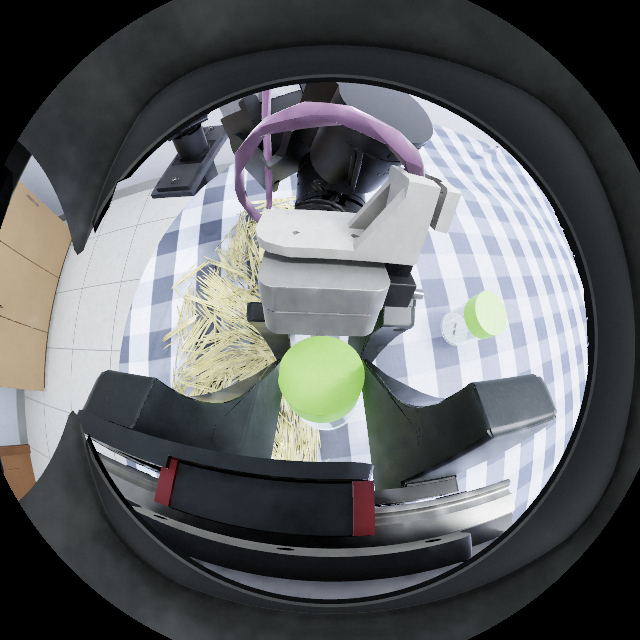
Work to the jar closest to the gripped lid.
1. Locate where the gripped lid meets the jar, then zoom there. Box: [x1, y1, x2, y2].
[260, 300, 410, 450]
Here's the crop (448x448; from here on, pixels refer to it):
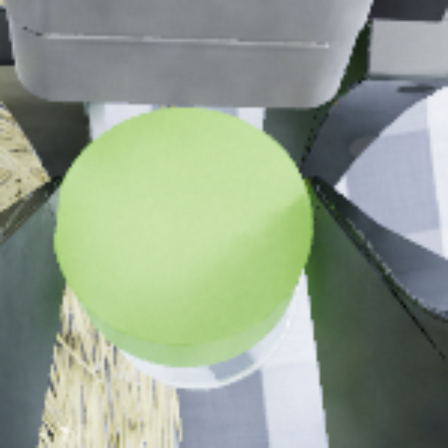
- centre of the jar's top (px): (201, 293)
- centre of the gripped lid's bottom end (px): (185, 256)
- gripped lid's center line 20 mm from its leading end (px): (182, 220)
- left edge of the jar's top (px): (99, 292)
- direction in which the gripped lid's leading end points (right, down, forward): [0.04, 0.58, 0.81]
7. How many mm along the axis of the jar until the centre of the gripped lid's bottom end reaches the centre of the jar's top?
Can't tell exactly from nearly end-on: roughly 0 to 16 mm. A look from the side would help.
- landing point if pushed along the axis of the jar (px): (182, 255)
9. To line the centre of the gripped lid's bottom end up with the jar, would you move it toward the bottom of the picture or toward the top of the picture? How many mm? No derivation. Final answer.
down, 8.7 mm
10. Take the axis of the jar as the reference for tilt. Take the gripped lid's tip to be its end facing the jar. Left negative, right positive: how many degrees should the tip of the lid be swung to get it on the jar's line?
-5.7°
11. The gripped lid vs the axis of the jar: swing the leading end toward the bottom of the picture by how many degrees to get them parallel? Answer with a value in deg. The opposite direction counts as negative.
-20.8
